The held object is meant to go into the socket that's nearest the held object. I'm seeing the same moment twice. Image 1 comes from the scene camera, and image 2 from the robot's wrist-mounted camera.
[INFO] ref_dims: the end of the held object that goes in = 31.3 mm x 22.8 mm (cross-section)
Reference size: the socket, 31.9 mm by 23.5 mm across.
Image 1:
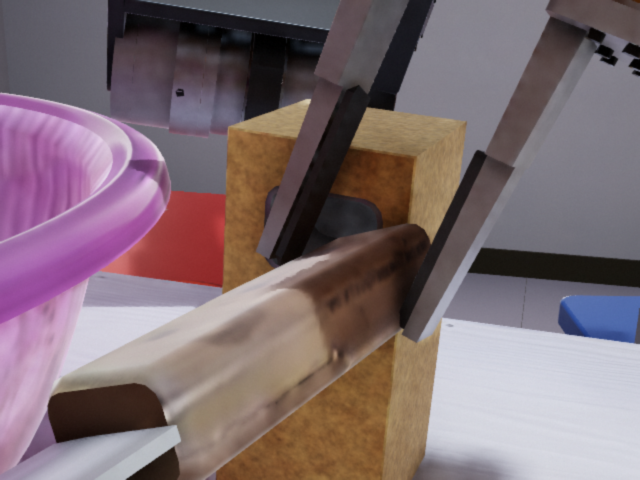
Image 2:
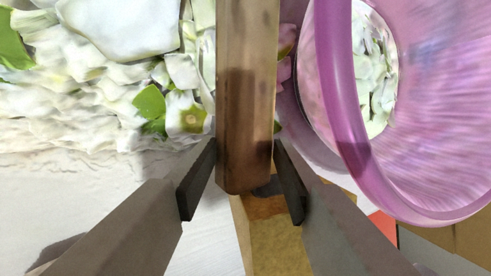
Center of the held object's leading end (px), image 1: [385, 269]
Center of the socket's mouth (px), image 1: [320, 236]
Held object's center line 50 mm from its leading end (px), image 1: [292, 327]
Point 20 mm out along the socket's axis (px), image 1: [291, 257]
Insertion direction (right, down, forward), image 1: [0.38, -0.28, 0.88]
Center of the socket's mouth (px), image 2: [276, 182]
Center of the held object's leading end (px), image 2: [242, 182]
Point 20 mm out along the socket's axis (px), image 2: [274, 151]
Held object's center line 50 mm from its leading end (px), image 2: [245, 100]
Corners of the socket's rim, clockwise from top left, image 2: [246, 179], [289, 171], [311, 186], [257, 198]
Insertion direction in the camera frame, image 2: [0.09, 0.98, 0.16]
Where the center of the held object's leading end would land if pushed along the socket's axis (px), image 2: [242, 185]
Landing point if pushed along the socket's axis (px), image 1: [387, 267]

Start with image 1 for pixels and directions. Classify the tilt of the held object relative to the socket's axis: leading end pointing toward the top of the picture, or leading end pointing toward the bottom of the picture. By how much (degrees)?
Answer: Down, 3 degrees

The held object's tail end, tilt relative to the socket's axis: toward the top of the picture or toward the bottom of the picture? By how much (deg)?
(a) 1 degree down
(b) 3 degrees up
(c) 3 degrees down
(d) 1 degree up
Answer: b

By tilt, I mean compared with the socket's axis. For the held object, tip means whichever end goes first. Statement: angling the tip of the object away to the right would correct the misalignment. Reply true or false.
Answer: false

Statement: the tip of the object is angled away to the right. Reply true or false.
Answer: true

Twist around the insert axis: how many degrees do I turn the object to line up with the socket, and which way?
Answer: 23°, clockwise

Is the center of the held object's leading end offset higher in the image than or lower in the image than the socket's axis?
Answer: Lower

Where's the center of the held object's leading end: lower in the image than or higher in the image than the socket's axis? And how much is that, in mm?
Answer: Lower, 7 mm
